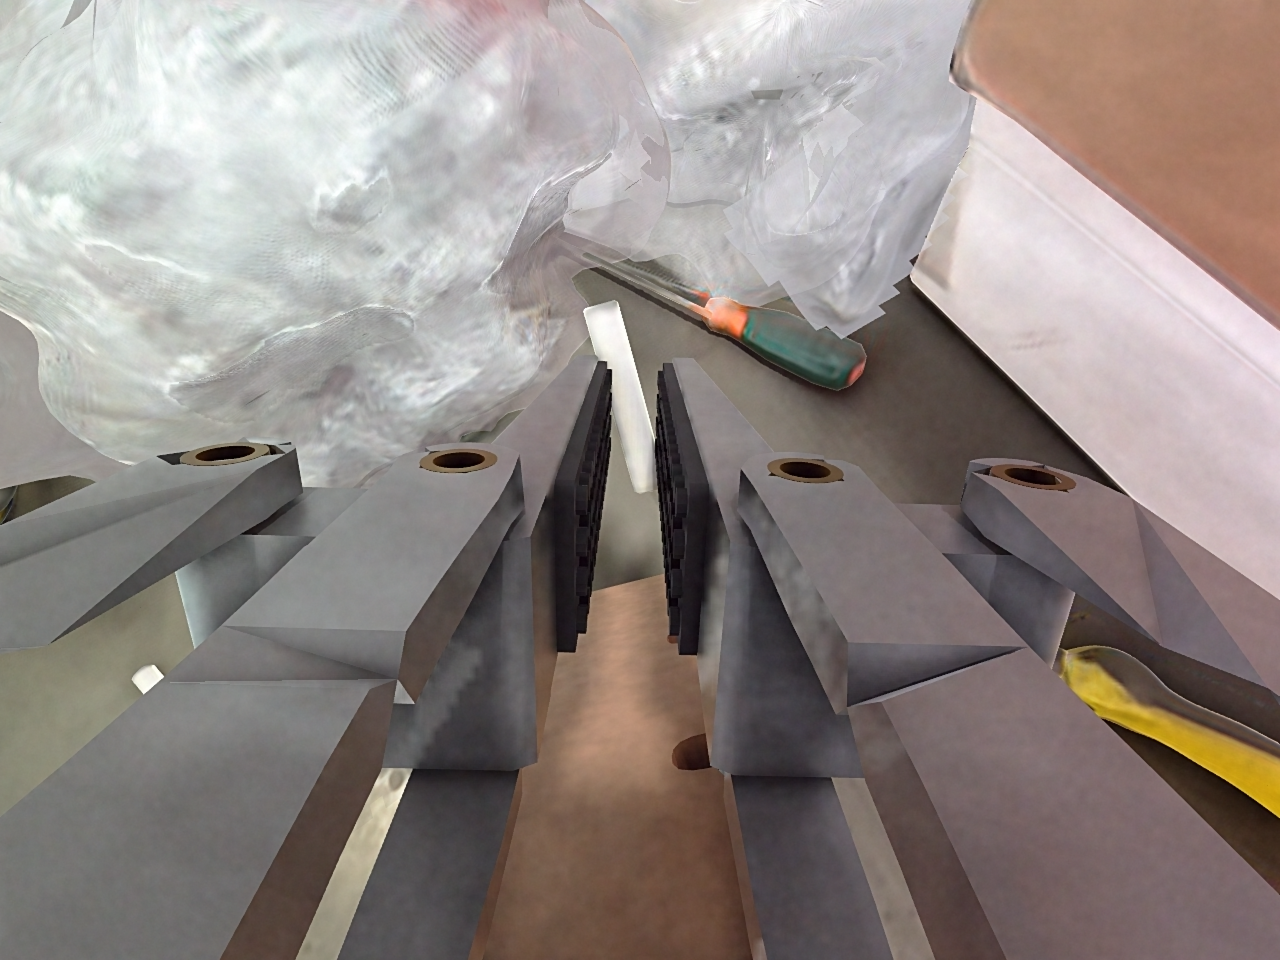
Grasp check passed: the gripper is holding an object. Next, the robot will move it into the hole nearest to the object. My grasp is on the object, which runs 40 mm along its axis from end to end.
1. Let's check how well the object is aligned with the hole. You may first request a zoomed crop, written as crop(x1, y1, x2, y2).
crop(450, 270, 920, 740)
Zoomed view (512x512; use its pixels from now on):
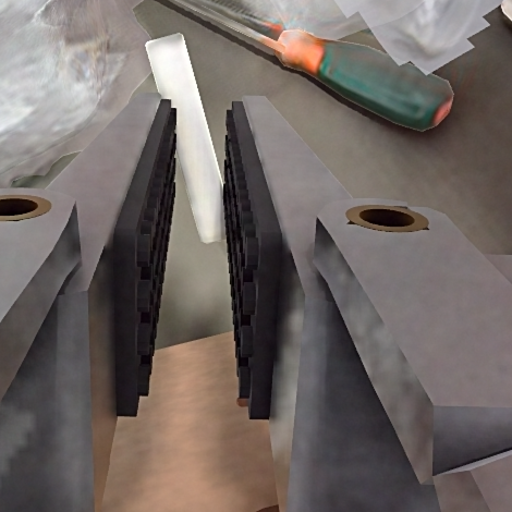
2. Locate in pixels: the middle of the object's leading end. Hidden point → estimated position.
(218, 237)
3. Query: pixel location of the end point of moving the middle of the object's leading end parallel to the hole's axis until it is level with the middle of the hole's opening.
(261, 402)
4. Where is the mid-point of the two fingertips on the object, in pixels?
(200, 153)
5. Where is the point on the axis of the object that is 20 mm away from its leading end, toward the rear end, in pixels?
(192, 142)
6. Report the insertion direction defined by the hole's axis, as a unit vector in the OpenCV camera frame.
[0.25, 0.96, 0.08]
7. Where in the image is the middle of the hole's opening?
(260, 396)
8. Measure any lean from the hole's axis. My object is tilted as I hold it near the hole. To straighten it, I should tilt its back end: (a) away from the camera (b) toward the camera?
a
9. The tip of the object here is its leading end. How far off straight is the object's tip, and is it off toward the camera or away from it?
10°, away from the camera
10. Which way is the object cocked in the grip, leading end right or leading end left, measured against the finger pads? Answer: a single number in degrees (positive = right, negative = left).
17
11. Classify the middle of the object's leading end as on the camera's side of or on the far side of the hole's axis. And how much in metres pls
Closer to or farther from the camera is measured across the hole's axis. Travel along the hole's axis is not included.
0.0038 m to the camera's side
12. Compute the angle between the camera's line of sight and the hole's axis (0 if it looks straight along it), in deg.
71
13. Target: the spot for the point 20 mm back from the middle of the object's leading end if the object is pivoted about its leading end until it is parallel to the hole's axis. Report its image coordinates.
(193, 141)
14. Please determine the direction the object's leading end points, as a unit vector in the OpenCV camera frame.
[0.26, 0.93, 0.26]
